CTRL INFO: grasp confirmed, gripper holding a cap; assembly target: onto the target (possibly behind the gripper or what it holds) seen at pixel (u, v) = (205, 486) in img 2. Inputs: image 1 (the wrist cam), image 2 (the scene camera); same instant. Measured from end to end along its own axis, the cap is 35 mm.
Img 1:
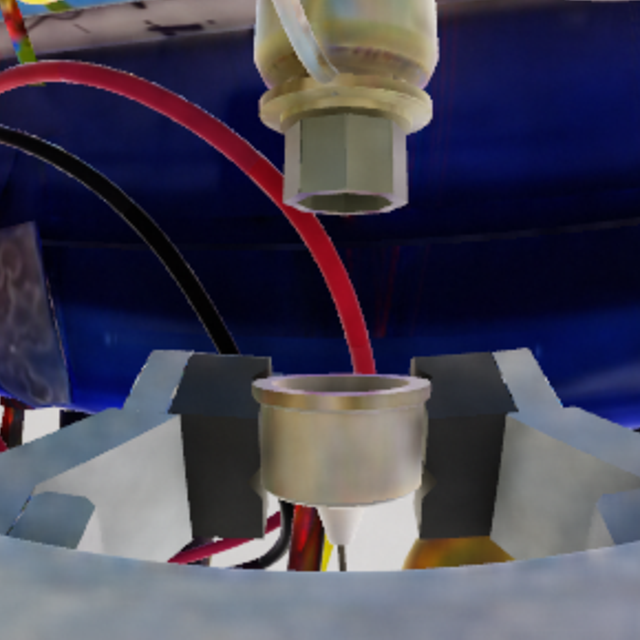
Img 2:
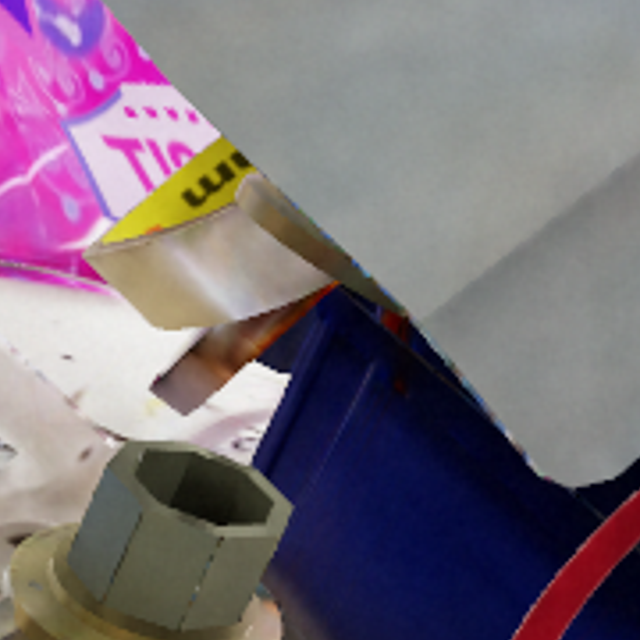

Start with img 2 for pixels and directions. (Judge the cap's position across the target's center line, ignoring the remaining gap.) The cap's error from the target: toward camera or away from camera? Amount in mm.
Away from camera, 1 mm.
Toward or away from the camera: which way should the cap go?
Toward the camera
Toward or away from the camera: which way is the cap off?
Away from the camera
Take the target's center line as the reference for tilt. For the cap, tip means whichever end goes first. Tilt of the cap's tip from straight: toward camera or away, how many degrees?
Toward, 2°
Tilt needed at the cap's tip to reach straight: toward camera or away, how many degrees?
Away, 2°
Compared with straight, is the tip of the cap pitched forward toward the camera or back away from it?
The tip is pitched forward toward the camera.
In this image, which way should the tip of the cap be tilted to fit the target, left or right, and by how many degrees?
Right, 4 degrees
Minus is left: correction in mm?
-4 mm
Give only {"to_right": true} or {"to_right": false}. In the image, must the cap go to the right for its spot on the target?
{"to_right": false}
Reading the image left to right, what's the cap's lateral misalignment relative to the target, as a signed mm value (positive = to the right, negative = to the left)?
+4 mm
